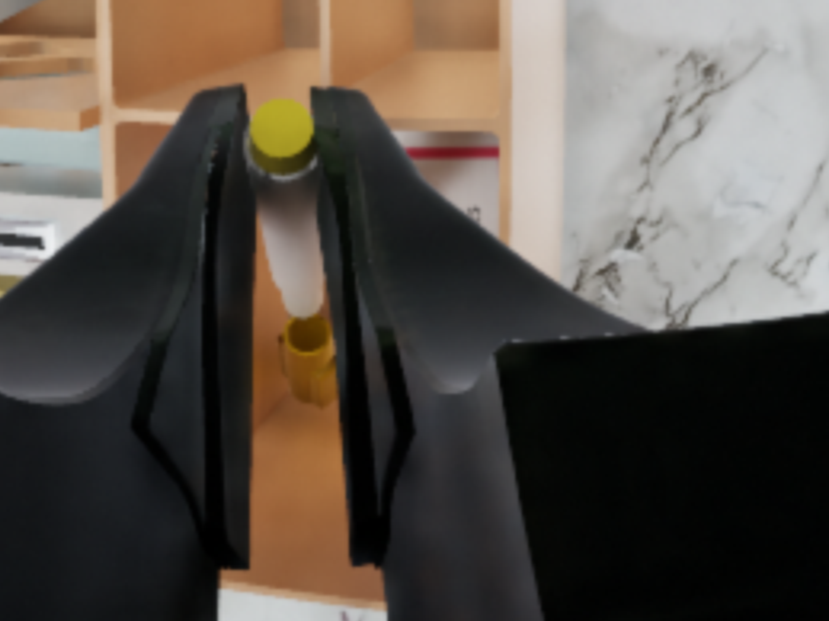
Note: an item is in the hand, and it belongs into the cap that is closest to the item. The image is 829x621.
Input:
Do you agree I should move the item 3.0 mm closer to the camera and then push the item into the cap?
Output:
Not yet. Swing the item's tail end 14 degrees farther from the camera, pivoting on its leading end. Then make that move, and guide it straight in.
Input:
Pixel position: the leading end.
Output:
(303, 299)
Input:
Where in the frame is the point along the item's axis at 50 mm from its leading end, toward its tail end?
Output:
(295, 235)
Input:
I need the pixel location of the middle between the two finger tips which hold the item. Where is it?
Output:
(282, 69)
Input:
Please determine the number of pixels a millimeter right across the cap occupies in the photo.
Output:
5.0
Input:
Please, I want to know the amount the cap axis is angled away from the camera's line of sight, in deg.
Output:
24 degrees
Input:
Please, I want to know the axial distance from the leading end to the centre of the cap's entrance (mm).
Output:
10.3 mm
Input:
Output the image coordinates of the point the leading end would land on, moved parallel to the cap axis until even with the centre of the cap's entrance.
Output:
(304, 320)
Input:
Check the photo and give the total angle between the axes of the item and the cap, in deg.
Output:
14 degrees
